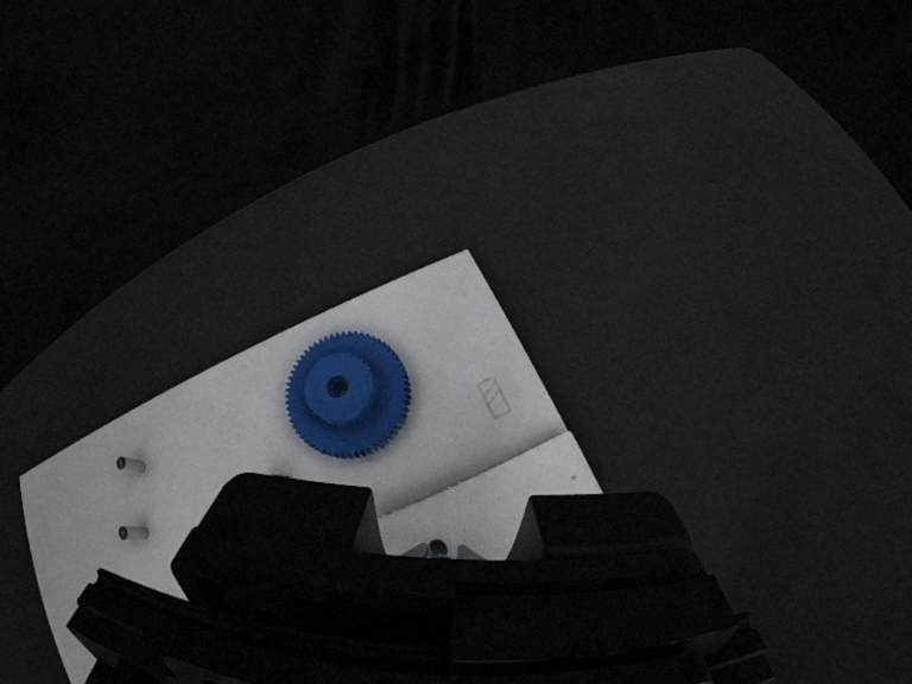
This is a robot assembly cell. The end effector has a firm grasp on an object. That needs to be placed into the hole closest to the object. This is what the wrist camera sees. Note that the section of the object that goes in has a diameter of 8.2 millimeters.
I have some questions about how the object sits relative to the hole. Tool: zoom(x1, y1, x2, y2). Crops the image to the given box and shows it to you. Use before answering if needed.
zoom(370, 500, 490, 620)
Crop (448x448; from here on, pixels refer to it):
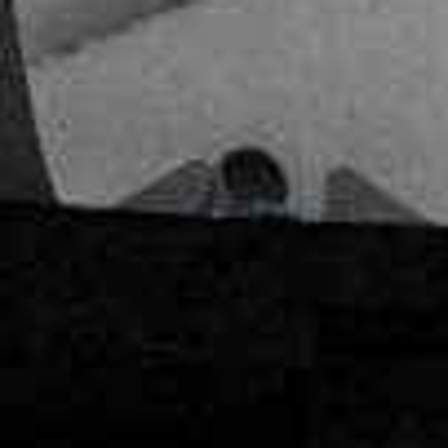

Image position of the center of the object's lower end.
(257, 229)

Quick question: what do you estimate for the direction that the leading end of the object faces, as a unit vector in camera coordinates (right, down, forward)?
[-0.06, 0.36, 0.93]

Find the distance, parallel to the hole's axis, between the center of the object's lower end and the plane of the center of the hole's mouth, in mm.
Can't tell exactly when looking along the axis: roughly 0 to 13 mm. A side view would settle it.

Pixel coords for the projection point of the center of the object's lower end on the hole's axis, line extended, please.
(246, 187)

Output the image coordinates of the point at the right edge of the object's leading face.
(294, 229)

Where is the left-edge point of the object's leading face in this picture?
(221, 228)

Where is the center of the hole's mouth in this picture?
(246, 186)

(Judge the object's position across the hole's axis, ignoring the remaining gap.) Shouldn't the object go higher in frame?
Yes

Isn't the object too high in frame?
No

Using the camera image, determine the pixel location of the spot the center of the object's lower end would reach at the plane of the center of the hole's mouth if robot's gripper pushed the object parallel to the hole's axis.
(258, 227)
